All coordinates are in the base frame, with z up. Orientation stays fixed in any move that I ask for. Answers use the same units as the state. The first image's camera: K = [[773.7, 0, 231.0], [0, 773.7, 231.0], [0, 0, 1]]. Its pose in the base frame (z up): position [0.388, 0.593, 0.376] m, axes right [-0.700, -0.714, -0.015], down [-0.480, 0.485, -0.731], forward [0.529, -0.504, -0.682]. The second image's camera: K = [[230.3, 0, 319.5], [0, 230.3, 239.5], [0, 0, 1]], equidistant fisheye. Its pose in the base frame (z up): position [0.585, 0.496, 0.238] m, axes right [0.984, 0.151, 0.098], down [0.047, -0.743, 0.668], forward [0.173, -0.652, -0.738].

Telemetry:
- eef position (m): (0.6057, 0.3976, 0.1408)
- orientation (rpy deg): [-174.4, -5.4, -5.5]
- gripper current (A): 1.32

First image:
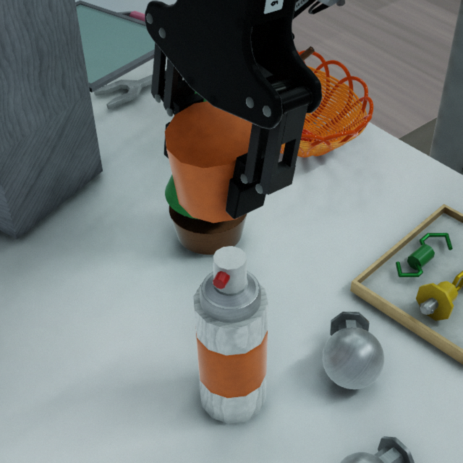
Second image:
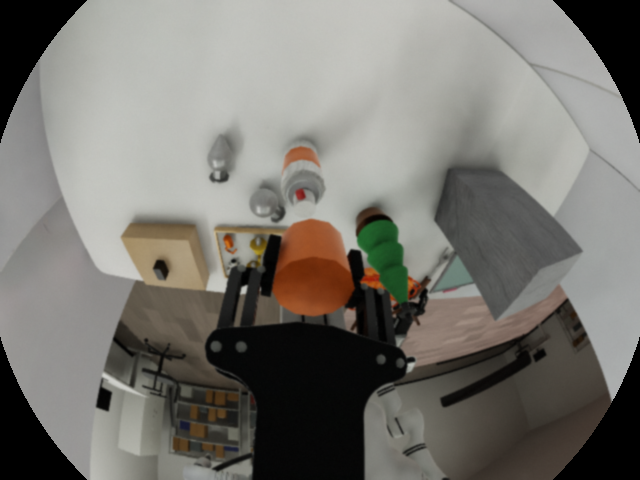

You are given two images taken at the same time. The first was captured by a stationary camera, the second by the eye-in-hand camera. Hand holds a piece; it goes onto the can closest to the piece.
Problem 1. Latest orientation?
[-174.4, -5.4, -5.5]

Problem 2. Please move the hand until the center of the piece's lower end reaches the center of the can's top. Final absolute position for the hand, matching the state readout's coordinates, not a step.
(0.6041, 0.3934, 0.0906)

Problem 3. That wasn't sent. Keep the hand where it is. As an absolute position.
(0.6057, 0.3976, 0.1408)
